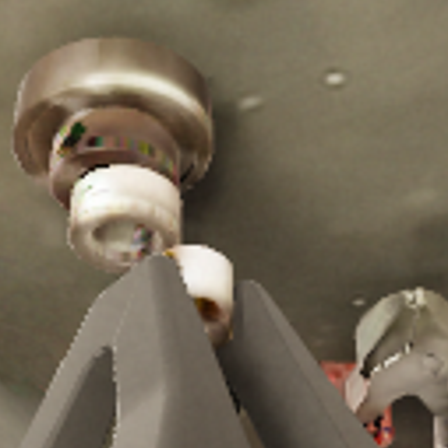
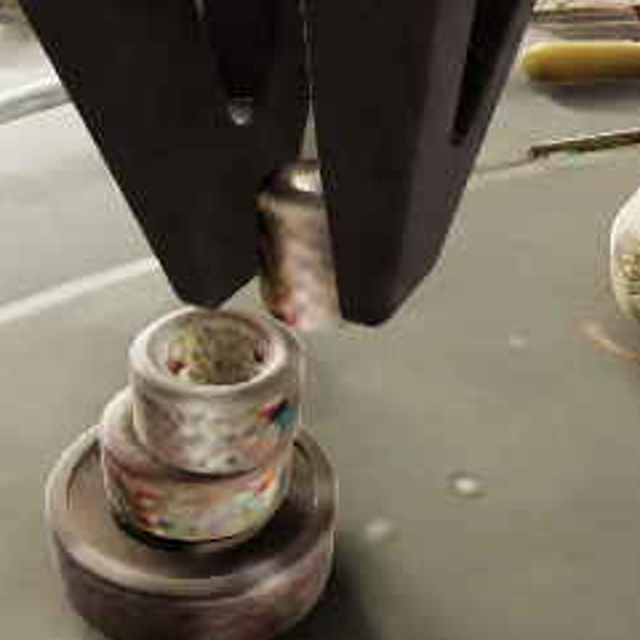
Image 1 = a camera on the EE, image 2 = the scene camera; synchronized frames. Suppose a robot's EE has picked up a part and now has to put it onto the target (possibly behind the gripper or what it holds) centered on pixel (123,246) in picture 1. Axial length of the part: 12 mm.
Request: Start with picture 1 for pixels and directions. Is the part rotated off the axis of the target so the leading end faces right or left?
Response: Right
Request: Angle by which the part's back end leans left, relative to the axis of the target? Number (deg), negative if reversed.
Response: 3
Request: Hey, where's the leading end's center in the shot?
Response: (192, 266)
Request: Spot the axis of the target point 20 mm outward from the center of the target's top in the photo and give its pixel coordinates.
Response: (117, 366)
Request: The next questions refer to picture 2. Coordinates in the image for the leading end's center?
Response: (321, 302)
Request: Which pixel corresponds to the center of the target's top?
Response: (216, 347)
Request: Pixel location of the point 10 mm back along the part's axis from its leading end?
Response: (321, 202)
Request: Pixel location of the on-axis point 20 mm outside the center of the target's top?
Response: (215, 144)
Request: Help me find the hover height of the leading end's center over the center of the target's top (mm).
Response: 4
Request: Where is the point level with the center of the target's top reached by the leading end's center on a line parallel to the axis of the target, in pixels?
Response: (318, 335)
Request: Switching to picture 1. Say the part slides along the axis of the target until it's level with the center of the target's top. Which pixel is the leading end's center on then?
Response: (192, 245)
